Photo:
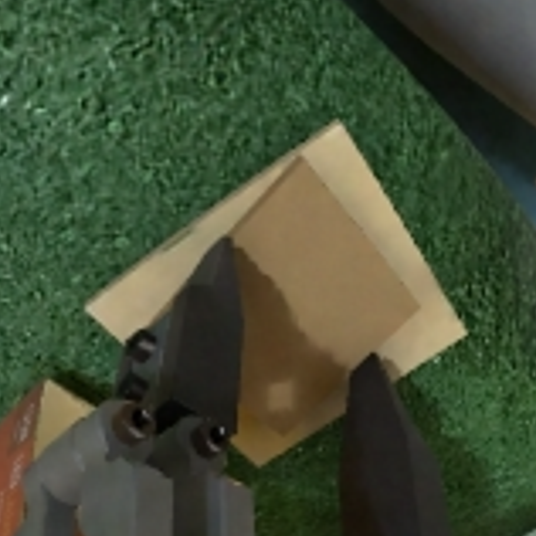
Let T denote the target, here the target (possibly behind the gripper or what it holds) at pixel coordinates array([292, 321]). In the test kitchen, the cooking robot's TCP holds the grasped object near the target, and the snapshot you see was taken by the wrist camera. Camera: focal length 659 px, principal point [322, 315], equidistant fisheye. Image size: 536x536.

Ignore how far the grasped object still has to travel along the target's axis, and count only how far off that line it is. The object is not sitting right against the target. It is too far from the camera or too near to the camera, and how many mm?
Too near to the camera, by 5.8 mm.
